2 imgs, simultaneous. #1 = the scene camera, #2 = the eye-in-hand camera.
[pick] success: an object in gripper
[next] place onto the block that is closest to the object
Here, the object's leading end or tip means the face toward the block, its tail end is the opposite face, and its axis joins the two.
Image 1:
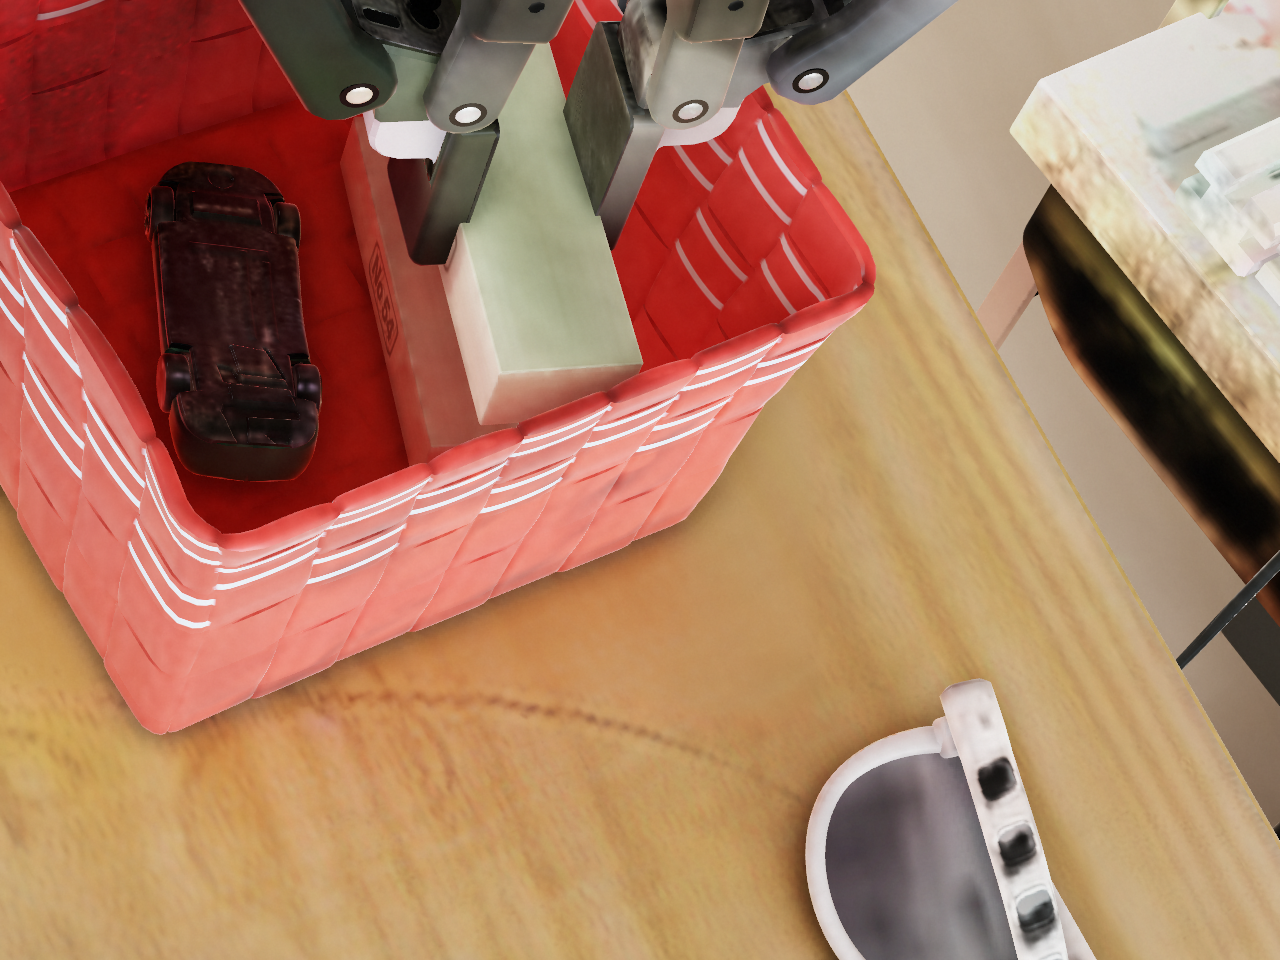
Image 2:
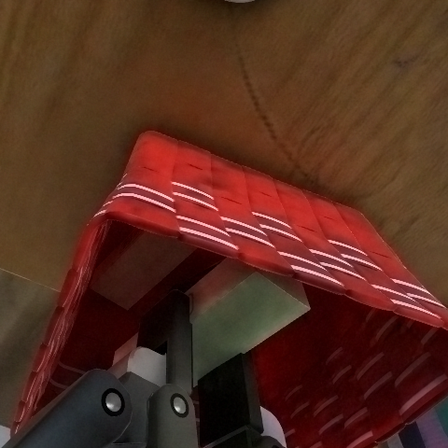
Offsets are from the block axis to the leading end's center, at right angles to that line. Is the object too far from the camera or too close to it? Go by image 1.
Too close to the camera, by 25.8 mm.

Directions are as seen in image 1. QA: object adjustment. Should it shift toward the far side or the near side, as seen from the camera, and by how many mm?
Far side, 25.8 mm

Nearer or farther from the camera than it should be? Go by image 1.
nearer
